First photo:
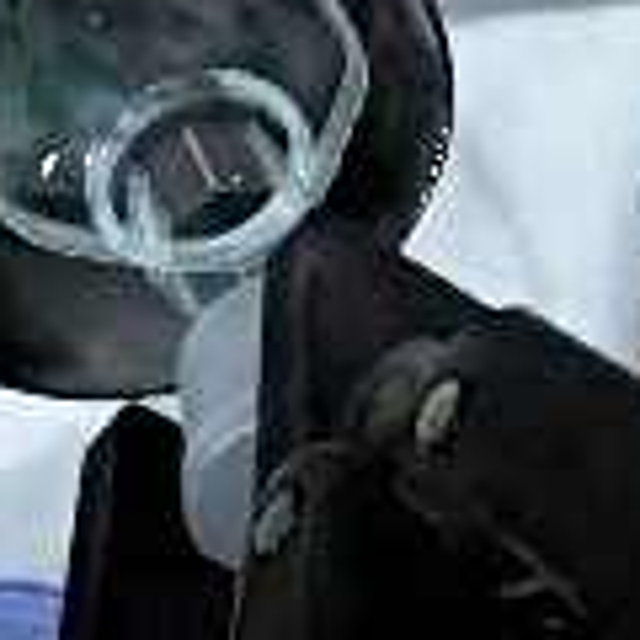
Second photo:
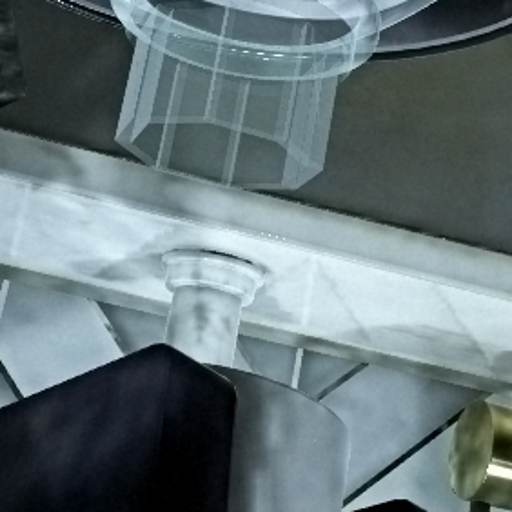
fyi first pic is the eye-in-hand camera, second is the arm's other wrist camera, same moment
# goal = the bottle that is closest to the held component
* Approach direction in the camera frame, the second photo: [0.17, -0.91, 0.38]
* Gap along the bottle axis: 22.2 mm

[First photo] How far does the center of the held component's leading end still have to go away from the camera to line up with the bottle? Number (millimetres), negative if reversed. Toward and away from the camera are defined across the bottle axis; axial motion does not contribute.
3.1

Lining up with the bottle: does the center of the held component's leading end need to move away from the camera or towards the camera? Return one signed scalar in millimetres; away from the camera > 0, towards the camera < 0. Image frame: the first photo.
3.1
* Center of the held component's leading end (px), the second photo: [208, 420]
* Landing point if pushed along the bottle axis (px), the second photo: [255, 163]
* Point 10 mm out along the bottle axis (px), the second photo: [196, 266]
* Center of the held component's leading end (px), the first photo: [303, 362]
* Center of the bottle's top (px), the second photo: [217, 155]

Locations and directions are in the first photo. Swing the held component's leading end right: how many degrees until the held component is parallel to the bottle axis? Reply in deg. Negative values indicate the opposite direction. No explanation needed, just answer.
-12

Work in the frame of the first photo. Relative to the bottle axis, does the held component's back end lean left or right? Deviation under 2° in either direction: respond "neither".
Left
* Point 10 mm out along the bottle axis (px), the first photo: [265, 310]
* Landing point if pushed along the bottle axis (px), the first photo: [236, 223]
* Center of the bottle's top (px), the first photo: [237, 249]
